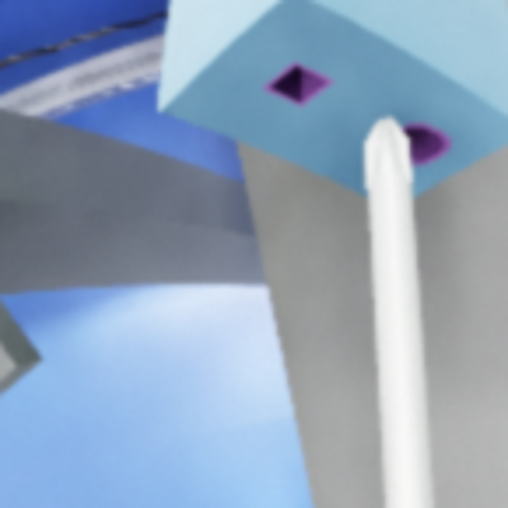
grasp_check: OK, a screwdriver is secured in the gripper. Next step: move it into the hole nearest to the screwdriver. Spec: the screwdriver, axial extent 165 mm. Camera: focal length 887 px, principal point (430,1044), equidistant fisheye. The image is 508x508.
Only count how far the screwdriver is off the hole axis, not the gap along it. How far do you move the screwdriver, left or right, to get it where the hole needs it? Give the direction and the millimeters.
2.9 mm right
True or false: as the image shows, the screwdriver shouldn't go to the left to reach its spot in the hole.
True
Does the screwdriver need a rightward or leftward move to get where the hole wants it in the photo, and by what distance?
Rightward, 2.9 mm
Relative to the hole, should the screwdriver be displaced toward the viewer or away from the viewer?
Away from the viewer
